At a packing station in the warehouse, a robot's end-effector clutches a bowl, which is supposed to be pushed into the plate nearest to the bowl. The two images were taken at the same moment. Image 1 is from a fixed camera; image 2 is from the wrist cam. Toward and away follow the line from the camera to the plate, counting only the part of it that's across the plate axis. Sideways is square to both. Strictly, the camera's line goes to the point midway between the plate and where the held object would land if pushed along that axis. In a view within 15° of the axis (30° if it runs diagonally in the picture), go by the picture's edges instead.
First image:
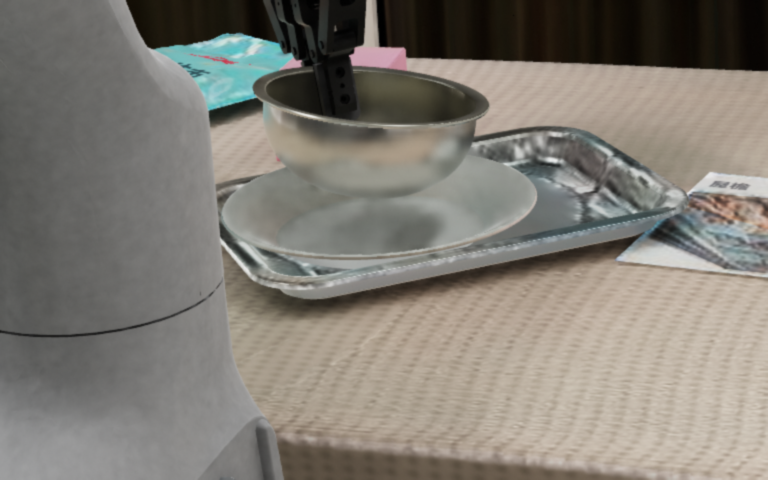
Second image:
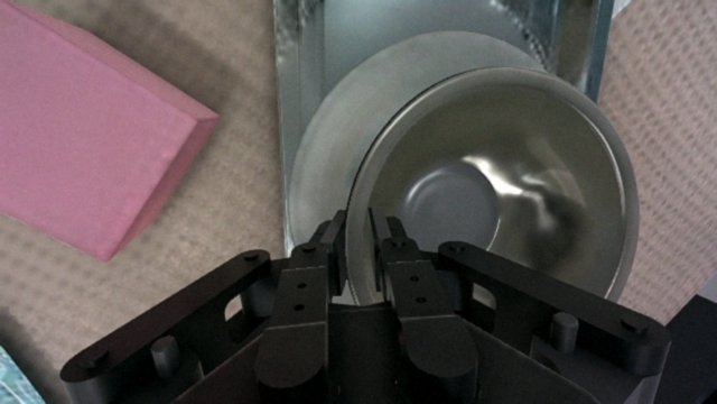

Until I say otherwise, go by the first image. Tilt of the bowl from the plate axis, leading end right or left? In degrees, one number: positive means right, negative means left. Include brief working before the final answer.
Leading end at x=364, y=182
50 mm back along its center line: x=370, y=99
If it were straight, that would be at x=357, y=100
The difference has a component of 13.1 px right
At about 1.74 px/mm, that's 13.1 / 1.74 = 7.5 mm
Its back end leans asin(7.5 / 50) = 9° that way, so its leading end points left
So: -9
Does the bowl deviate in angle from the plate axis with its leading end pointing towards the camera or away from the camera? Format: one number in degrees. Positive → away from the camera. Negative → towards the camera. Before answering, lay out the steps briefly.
If it were straight, the bowl would be seen about 71° from end-on
It's seen about 74° from end-on
Its back end leans 74 - 71 = 3° away from the camera, so its leading end points towards the camera
So: -3
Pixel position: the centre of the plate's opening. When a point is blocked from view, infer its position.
x=377, y=200
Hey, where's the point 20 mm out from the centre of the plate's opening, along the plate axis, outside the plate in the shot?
x=375, y=167
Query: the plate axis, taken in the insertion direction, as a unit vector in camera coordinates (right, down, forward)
[0.07, 0.94, 0.34]
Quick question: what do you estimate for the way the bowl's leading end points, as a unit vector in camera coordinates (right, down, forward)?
[-0.08, 0.95, 0.29]
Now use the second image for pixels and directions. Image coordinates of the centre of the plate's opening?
x=447, y=201
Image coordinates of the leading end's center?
x=448, y=217
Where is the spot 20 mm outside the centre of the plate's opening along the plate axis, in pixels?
x=464, y=211
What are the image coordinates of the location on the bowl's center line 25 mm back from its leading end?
x=471, y=224
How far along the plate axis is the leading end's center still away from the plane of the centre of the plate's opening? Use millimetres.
10.5 mm
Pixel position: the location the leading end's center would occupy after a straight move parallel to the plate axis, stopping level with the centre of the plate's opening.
x=440, y=212
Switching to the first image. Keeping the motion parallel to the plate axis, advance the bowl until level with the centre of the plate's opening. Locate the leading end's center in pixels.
x=365, y=199
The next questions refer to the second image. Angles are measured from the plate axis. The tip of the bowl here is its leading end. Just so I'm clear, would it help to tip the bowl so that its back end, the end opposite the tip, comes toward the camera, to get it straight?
No
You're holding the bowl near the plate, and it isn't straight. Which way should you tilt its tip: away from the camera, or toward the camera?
toward
